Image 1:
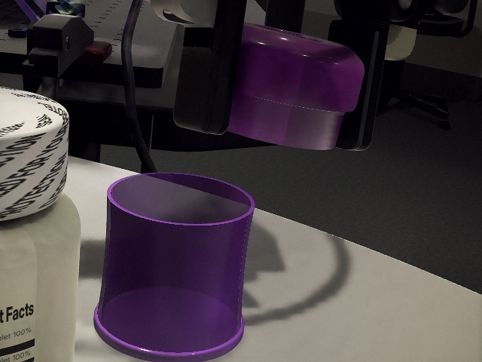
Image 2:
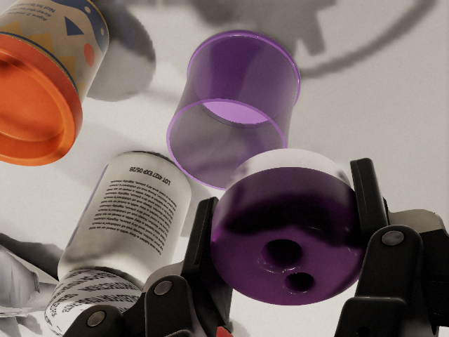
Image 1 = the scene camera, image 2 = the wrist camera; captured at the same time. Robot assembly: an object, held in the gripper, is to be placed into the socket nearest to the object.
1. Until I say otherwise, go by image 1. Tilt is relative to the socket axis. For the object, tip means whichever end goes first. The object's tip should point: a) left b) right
b
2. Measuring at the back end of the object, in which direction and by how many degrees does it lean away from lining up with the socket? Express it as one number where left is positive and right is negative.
-6°
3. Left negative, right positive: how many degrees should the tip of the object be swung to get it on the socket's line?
6°
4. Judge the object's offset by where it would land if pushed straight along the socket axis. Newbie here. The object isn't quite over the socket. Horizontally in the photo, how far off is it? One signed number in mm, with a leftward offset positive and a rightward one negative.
-23.1 mm
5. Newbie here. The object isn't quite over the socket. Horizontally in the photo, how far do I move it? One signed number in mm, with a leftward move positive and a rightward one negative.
+23.1 mm
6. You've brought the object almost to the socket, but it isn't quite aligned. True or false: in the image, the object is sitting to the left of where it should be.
False
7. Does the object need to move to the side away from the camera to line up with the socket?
No
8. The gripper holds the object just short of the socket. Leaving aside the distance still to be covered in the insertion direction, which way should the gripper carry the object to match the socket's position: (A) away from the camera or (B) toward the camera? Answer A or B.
B
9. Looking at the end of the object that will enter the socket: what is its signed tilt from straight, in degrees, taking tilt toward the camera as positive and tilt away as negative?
5°
